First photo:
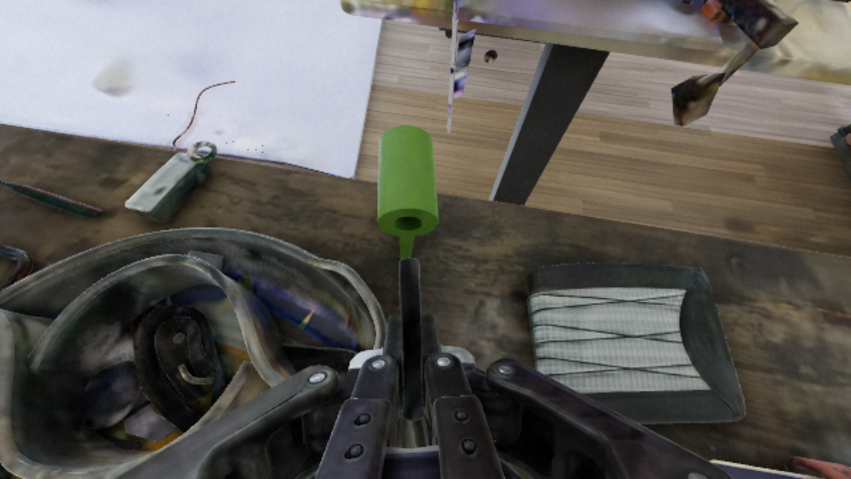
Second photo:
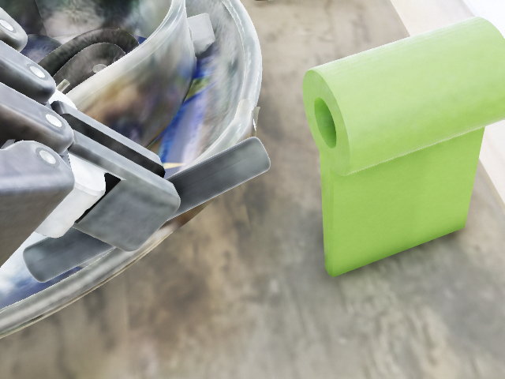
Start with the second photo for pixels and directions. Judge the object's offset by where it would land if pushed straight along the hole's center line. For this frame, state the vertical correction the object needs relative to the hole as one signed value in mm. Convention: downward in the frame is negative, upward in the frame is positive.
+2.0 mm
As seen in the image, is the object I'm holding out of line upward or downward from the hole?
downward
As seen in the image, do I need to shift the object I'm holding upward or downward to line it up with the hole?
upward
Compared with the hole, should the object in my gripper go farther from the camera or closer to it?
It should go closer to the camera.
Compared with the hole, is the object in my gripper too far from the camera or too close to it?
It's too far from the camera.
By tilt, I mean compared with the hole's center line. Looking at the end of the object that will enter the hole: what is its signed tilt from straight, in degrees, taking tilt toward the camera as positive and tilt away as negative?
7°
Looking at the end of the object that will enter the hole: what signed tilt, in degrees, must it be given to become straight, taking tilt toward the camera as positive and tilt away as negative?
-7°
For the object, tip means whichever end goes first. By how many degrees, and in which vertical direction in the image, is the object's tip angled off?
8° up
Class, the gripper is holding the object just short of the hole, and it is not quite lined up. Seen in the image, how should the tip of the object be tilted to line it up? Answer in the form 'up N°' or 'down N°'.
down 8°
